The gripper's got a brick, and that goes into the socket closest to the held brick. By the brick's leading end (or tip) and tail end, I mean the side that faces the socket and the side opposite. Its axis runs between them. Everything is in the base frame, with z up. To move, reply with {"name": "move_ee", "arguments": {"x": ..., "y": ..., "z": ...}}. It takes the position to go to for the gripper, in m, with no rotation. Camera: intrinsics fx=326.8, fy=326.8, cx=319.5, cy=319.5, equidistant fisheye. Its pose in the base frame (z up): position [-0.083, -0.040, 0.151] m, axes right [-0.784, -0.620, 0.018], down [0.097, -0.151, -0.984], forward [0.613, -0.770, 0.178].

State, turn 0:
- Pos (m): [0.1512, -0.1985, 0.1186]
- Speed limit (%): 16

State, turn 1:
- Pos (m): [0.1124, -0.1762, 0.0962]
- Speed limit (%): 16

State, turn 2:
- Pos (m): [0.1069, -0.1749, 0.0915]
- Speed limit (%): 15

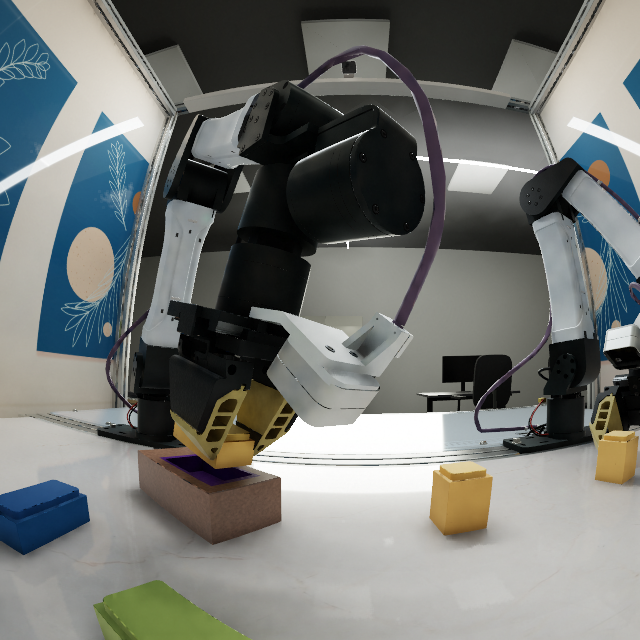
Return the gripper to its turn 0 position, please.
{"name": "move_ee", "arguments": {"x": 0.1512, "y": -0.1985, "z": 0.1186}}
